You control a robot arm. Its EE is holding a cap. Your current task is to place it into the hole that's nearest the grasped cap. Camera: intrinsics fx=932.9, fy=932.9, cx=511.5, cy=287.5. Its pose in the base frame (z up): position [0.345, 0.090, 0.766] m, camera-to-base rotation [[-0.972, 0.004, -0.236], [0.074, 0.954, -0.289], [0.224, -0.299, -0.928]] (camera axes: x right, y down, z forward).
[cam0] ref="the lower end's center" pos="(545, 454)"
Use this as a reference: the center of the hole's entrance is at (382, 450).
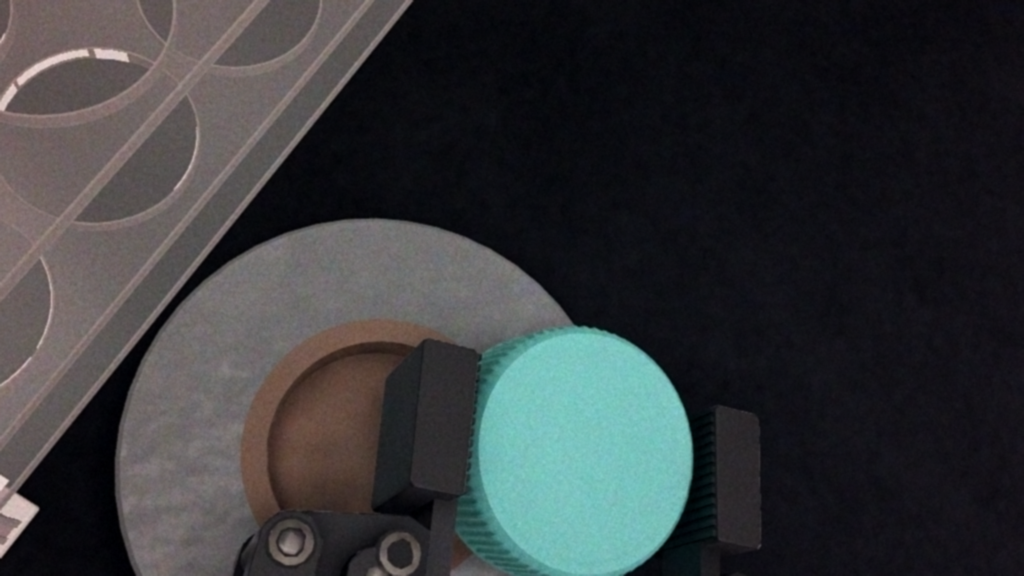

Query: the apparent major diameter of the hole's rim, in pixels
227
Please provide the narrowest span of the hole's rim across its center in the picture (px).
223
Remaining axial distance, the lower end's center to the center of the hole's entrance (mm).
Hard to tell when looking along the axis: about 6 to 22 mm. A look from the side would settle it.
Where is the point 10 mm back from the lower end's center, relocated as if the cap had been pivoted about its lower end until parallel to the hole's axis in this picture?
(565, 444)
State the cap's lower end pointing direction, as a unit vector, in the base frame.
[0.16, -0.10, -0.98]
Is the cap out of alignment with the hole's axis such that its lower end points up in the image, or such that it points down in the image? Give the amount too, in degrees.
5.1 degrees up
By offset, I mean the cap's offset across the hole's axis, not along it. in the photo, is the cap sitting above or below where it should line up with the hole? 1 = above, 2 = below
2
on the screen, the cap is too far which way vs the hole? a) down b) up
a
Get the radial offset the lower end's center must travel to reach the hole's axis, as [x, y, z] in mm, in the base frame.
[21.5, -4.0, 0.0]
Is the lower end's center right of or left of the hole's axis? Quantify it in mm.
22 mm right
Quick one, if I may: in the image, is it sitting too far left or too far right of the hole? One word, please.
right
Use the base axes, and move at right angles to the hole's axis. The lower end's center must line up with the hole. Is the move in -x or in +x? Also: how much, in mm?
21 mm +x
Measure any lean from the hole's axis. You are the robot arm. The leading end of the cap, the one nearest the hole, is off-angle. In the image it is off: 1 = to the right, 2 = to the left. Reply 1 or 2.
2
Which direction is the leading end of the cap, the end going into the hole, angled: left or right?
left
